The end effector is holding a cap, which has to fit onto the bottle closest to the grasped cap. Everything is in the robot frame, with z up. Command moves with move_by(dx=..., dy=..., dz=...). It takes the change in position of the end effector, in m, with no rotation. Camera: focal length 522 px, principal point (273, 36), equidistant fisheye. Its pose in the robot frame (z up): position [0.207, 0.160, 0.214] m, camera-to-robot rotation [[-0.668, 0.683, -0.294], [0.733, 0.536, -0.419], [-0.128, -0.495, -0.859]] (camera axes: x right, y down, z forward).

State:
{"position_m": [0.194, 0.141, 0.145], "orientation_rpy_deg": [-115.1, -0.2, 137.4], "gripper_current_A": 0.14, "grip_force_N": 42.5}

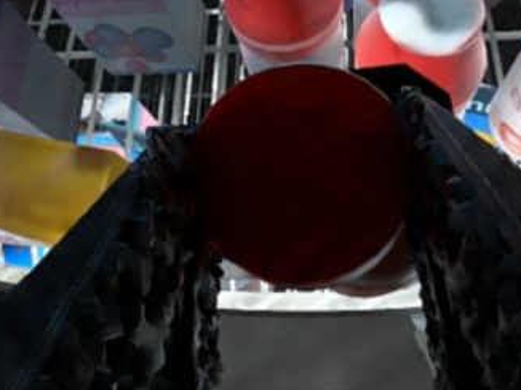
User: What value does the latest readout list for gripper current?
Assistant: 0.14 A
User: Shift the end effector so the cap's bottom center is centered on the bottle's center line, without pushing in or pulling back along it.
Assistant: move_by(dx=-0.017, dy=0.002, dz=0.000)
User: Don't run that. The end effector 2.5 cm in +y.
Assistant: move_by(dx=0.000, dy=0.025, dz=0.000)
